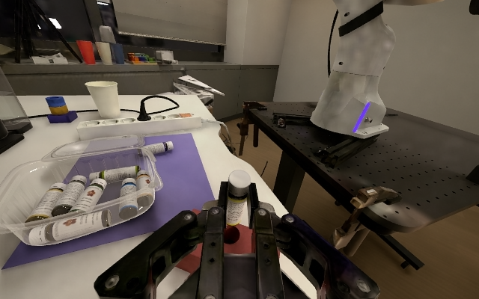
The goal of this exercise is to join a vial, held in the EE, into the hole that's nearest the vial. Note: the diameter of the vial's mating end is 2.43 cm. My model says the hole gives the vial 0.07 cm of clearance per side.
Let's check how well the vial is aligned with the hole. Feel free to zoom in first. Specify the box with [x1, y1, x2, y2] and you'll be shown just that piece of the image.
[170, 159, 310, 299]
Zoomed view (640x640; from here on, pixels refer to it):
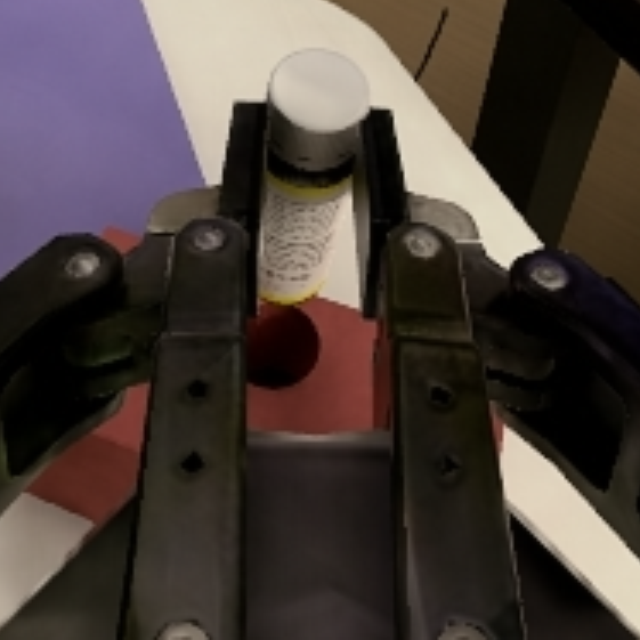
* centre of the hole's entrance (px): (273, 343)
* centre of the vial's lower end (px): (283, 264)
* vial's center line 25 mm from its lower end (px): (293, 218)
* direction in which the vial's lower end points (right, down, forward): [-0.12, 0.72, 0.69]
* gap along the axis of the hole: 19.9 mm
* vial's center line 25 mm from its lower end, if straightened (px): (289, 197)
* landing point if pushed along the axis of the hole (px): (279, 312)

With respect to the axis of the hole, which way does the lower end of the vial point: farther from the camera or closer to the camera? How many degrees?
14° farther

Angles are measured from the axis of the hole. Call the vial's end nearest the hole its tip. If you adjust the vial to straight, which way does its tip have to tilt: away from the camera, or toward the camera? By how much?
Toward the camera, 14 degrees

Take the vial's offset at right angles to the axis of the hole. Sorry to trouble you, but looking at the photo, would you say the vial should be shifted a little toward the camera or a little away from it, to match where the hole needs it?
toward

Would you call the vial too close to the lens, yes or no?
No
